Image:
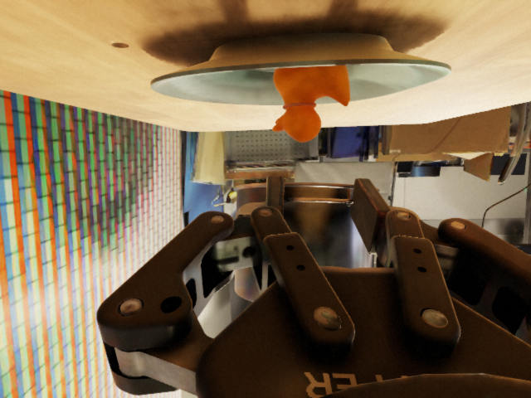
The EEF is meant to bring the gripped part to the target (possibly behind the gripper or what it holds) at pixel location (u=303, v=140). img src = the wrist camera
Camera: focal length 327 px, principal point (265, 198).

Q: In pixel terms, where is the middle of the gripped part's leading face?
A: (304, 189)
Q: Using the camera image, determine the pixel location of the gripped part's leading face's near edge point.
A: (304, 181)
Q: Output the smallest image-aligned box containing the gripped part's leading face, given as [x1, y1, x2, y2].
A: [233, 181, 379, 194]
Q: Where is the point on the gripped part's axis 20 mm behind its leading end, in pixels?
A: (303, 218)
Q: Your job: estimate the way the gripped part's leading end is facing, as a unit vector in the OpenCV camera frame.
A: [0.02, -1.00, 0.05]
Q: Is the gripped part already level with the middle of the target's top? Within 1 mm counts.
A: No
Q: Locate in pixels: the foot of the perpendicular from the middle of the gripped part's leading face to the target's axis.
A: (304, 189)
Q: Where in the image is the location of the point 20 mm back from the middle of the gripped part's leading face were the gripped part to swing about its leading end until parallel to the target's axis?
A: (304, 218)
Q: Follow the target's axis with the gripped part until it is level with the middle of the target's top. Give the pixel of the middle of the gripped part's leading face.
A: (303, 140)
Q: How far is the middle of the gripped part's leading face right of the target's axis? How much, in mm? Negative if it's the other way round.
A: 0.1
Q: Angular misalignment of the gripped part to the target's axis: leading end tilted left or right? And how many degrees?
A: 1.9° right
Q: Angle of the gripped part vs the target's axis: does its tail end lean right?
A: No
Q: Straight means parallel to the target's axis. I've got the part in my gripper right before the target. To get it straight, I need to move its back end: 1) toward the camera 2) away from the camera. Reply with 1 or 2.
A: 2
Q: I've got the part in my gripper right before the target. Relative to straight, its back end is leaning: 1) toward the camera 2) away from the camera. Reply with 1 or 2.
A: 1
